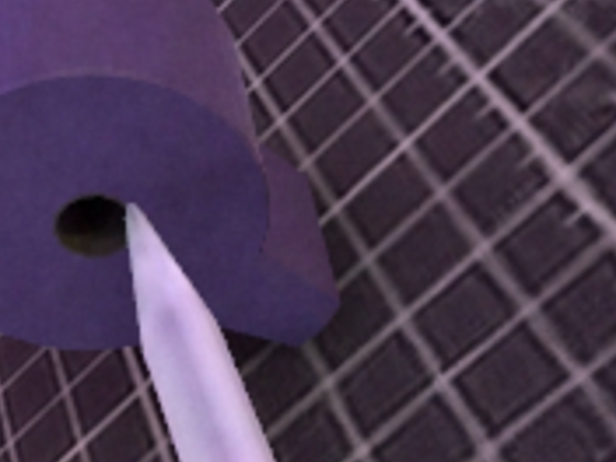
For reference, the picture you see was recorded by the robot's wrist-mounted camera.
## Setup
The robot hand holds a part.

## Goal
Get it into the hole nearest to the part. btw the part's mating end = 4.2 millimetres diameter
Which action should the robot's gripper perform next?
Swing the part's tail end 8° left and 4° to the far side, pivoting on its leading end. Move the part 3.3 mm left and 2.5 mm to the far side. Then guide it straight in.
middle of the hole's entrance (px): (95,226)
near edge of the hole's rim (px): (91,196)
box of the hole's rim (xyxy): [56, 196, 132, 255]
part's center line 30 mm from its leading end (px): (220,439)
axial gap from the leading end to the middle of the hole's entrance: 0.8 mm
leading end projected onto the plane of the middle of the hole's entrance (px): (129,201)
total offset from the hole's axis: 4.1 mm
